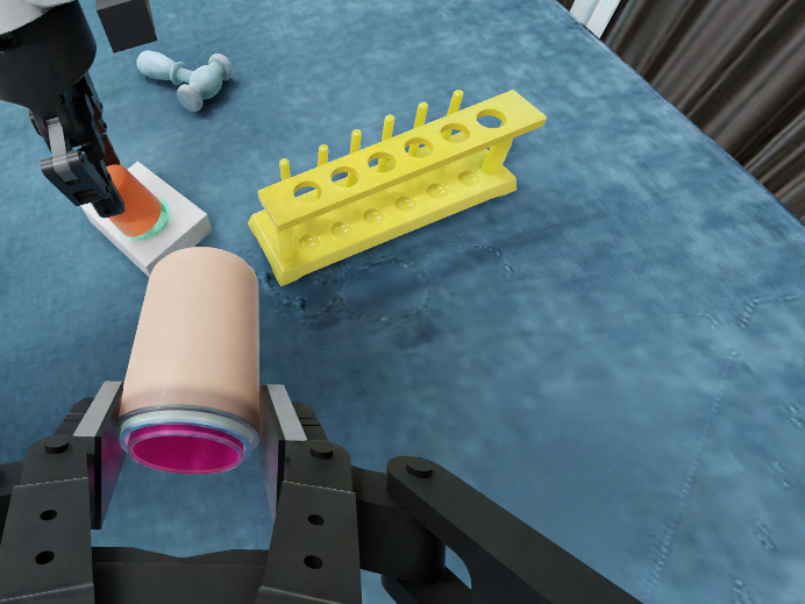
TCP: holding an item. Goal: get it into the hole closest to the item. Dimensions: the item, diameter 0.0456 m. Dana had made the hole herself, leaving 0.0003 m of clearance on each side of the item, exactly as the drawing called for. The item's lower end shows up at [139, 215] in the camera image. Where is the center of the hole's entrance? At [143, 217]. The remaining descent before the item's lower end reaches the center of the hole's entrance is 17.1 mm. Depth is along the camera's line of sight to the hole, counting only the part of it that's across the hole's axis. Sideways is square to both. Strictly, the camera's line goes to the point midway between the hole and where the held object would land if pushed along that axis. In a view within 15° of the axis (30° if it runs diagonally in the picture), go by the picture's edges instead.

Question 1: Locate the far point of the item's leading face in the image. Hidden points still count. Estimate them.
[132, 199]

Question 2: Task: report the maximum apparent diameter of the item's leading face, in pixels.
50 px

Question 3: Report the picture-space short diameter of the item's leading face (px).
34 px

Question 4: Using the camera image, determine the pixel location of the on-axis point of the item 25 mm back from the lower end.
[124, 200]

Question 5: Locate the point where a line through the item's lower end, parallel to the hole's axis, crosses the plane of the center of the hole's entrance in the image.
[145, 226]

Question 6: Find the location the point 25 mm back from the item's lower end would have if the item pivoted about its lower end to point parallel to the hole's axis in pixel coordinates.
[131, 198]

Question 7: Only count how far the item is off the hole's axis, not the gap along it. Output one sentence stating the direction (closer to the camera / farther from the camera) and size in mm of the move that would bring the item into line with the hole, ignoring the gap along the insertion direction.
Move it 10.4 mm farther from the camera.
